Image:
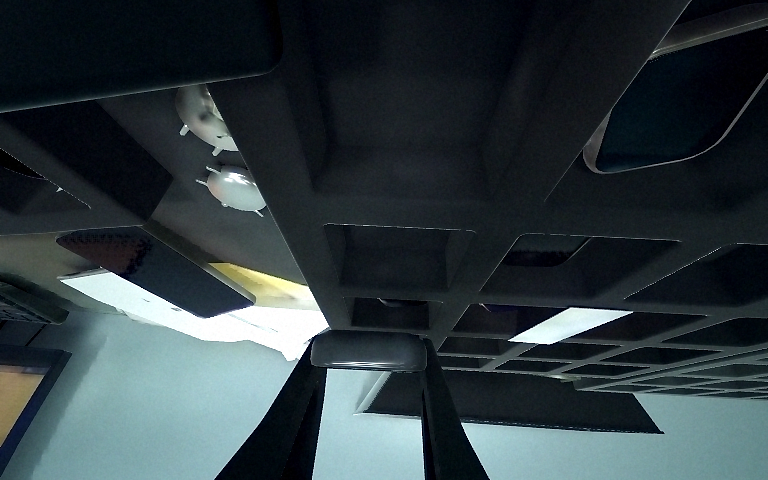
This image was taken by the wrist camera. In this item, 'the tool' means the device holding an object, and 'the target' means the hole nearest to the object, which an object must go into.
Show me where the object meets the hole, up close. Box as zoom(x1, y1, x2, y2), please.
zoom(260, 50, 650, 440)
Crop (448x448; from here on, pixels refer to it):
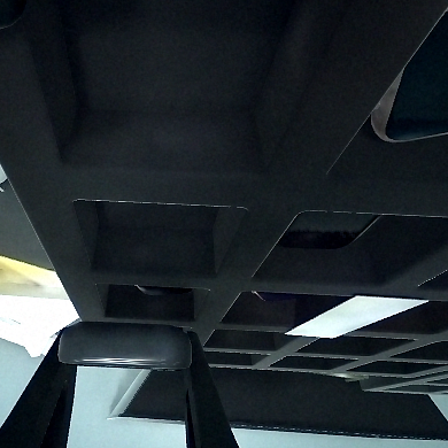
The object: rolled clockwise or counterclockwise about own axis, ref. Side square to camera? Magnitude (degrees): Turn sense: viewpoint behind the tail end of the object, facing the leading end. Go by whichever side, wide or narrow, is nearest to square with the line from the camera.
5° counterclockwise
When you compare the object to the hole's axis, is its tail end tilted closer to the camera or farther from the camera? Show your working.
Leading end at (130, 327)
10 mm back along its center line: (128, 361)
If it were straight, that would be at (127, 360)
The difference has a component of 1.1 px farther from the camera
At about 0.59 px/mm, that's 1.1 / 0.59 = 1.9 mm
Its tail end leans asin(1.9 / 10) = 11° that way, so its leading end points closer to the camera
Answer: farther
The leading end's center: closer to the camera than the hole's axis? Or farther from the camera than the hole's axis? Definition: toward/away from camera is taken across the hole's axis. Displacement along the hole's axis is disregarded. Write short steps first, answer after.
Leading end at (130, 327), hole at (155, 246)
Gap along the axis ≈ 36.0 mm
Pushed straight in, it lands at (137, 232)
Its miss has a component of 13.0 px closer to the camera
Scale that way ≈ 1.24 px/mm
Offset = 13.0 / 1.24 = 10.5 mm
Answer: closer
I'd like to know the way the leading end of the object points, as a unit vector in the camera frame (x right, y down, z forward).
[0.04, -0.92, 0.39]
